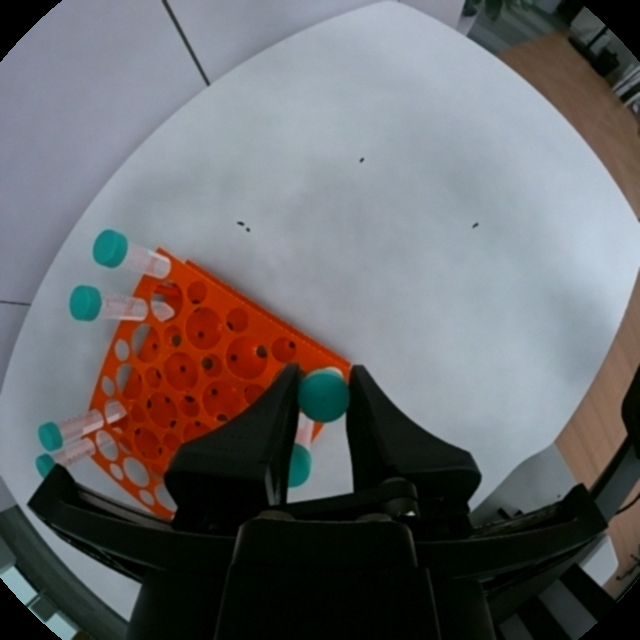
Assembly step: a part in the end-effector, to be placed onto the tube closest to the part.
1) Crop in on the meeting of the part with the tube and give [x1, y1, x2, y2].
[240, 330, 360, 450]
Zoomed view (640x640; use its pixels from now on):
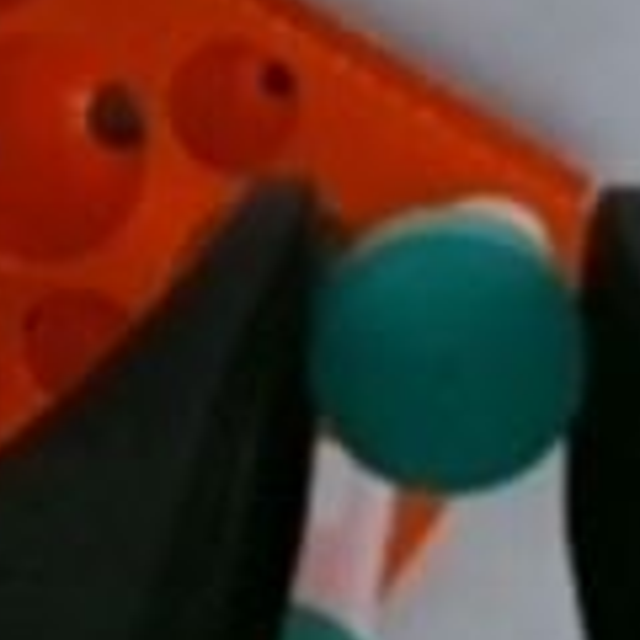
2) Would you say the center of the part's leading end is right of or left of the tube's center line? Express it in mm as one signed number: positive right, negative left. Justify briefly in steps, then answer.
Leading end at (447, 338), tube at (492, 412)
Gap along the axis ≈ 0.3 mm
Pushed straight on, it lands at (447, 337)
Its miss has a component of 42.9 px left
Scale that way ≈ 12.55 px/mm
Offset = 42.9 / 12.55 = 3.4 mm
So: -3.4
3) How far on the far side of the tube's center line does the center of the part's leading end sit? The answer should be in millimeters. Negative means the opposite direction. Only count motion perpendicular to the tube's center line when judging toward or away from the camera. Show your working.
Leading end at (447, 338), tube at (492, 412)
Gap along the axis ≈ 0.3 mm
Pushed straight on, it lands at (447, 337)
Its miss has a component of 76.7 px closer to the camera
Scale that way ≈ 11.95 px/mm
Offset = 76.7 / 11.95 = 6.4 mm
So: -6.4
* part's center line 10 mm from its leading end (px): (447, 367)
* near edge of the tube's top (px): (490, 310)
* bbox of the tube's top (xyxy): [387, 312, 596, 509]
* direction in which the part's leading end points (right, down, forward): [0.01, 0.04, 1.00]
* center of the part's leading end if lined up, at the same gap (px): (492, 413)
